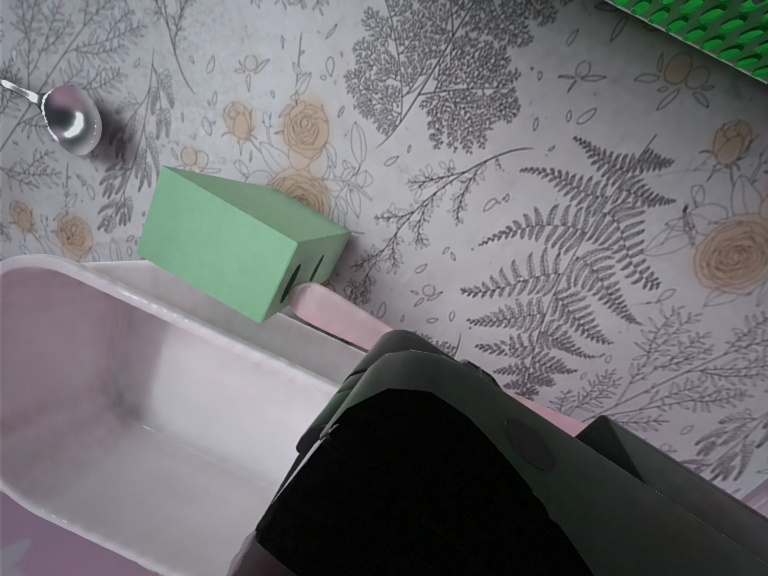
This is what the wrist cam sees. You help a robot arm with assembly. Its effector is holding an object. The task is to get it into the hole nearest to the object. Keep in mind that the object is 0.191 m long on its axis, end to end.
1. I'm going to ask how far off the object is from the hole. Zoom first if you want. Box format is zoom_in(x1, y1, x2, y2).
zoom_in(270, 230, 430, 390)
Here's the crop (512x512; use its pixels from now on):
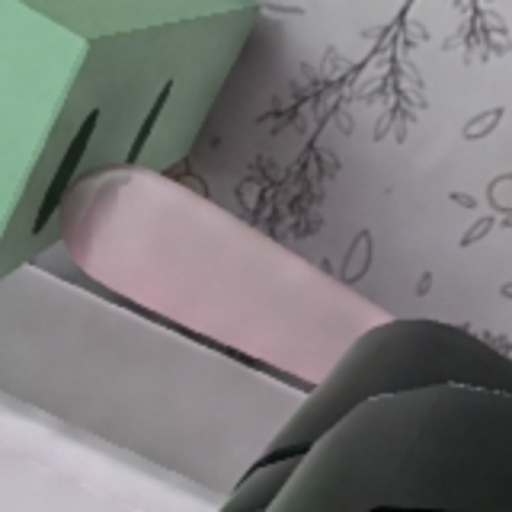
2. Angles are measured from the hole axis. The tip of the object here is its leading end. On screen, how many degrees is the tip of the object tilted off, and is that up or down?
2°, down
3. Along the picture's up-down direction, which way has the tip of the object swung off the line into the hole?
Downward
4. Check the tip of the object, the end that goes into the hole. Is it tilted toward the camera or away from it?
Toward the camera
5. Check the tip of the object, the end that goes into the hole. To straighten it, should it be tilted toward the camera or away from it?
Away from it
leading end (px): (62,194)
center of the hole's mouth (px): (64,173)
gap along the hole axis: 1 mm
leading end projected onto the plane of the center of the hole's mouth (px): (54,189)
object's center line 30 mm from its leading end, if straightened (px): (280,317)
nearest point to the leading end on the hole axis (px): (73,177)
